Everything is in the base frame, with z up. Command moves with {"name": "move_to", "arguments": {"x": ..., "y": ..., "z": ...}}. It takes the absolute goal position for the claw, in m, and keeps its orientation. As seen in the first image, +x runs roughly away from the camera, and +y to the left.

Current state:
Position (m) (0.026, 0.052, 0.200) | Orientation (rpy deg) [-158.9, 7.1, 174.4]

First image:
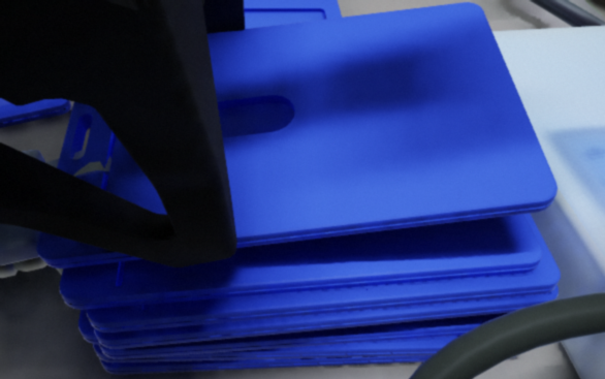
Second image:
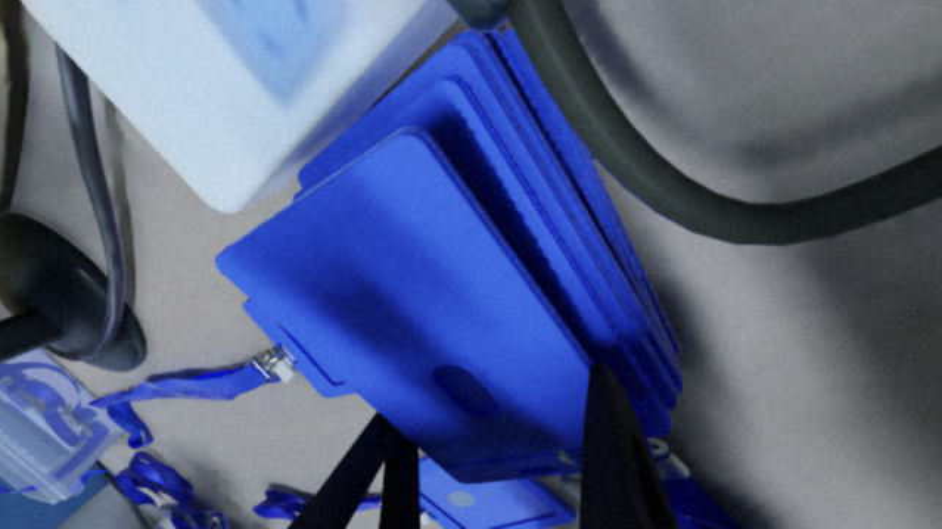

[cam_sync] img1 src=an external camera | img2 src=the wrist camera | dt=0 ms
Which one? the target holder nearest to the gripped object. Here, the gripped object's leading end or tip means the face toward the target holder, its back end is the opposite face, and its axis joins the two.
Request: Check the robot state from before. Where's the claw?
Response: (0.026, 0.052, 0.200)
